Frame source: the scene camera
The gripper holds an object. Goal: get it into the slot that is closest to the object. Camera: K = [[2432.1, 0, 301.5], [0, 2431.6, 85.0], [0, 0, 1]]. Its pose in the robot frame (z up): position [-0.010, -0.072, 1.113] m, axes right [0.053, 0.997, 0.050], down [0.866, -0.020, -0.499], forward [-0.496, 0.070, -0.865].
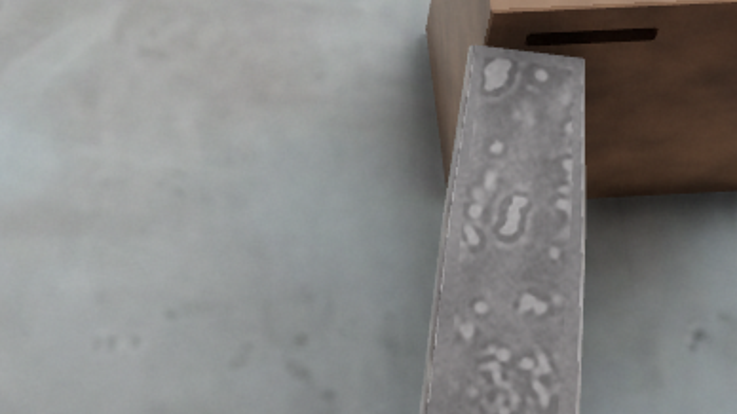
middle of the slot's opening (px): [591, 37]
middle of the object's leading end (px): [526, 53]
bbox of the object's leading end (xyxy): [467, 44, 586, 62]
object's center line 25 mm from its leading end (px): [516, 198]
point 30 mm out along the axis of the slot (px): [617, 194]
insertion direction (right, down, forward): [-0.08, -0.87, 0.49]
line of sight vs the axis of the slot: 60°
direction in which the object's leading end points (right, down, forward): [0.09, -0.96, 0.25]
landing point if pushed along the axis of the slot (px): [524, 36]

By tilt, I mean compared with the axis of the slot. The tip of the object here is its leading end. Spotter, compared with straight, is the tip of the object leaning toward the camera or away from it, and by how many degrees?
Toward the camera, 13°

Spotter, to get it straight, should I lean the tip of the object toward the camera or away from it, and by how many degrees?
Away from the camera, 13°

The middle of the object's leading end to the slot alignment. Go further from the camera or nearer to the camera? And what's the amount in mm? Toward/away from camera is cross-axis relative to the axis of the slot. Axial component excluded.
4 mm further

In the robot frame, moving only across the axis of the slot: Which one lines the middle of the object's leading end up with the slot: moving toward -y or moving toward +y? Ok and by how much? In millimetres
12 mm +y

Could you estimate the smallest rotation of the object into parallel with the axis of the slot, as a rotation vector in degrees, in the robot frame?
[0, -15, 9]

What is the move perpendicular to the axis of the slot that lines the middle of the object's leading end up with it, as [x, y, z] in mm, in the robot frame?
[-0.4, 11.7, -1.3]

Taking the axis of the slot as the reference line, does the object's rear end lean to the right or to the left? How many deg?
12° left

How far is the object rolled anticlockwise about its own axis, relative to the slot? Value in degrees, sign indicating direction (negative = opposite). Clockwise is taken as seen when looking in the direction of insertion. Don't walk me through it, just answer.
-4

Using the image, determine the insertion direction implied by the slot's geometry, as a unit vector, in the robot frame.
[-1.00, -0.03, 0.00]
